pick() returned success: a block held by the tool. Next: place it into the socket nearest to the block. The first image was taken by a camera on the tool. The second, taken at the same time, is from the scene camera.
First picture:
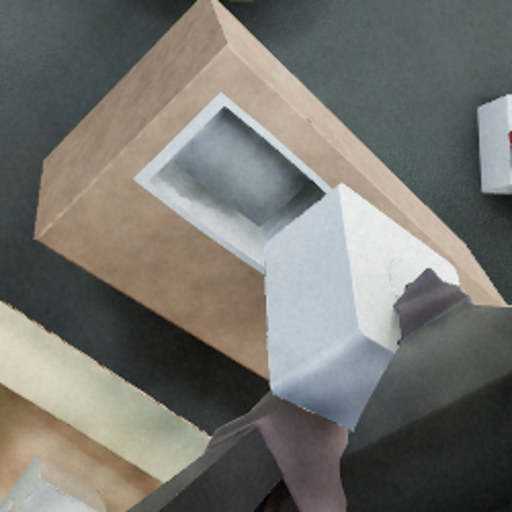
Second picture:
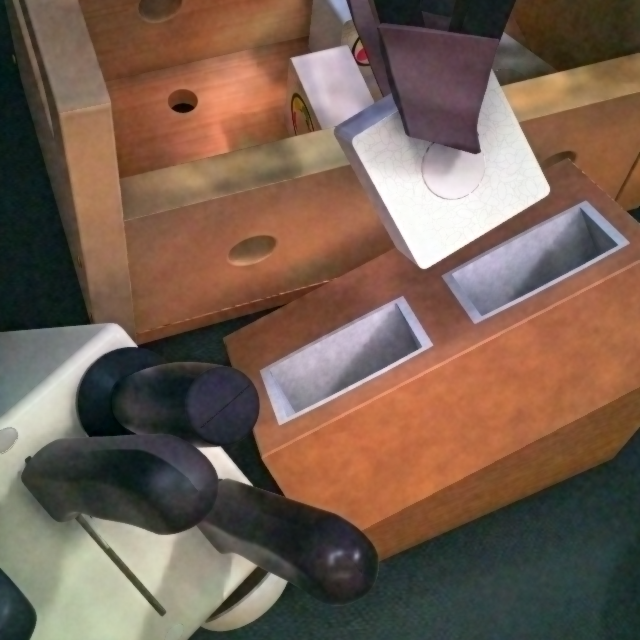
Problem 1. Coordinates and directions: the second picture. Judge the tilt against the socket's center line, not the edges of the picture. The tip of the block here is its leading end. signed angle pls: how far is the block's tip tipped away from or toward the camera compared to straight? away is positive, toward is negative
-13.1°

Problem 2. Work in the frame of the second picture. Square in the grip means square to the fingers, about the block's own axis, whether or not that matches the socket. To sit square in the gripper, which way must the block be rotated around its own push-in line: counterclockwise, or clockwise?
It must be rotated clockwise, by 9.1 degrees.

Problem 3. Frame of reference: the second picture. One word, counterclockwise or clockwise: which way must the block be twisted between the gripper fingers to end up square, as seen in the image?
clockwise

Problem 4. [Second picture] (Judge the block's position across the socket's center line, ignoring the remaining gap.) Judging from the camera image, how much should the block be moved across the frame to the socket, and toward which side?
11 mm toward the right

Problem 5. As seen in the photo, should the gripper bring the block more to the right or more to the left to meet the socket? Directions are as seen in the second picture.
It should bring it more to the right.

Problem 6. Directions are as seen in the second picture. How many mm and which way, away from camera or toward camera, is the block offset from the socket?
16 mm toward the camera.

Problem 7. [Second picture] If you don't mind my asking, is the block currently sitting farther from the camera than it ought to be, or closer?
closer

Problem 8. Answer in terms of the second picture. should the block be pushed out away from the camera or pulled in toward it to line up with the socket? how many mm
pushed out away from the camera, 16 mm

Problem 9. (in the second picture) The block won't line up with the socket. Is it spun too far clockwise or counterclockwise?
It's spun 4.5° too far counterclockwise.

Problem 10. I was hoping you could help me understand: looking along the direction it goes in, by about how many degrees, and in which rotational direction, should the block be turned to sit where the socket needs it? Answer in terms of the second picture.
4.5° clockwise

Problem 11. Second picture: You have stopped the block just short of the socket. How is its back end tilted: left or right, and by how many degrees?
Left, 4.6°

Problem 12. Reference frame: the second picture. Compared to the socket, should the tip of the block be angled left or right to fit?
Left.
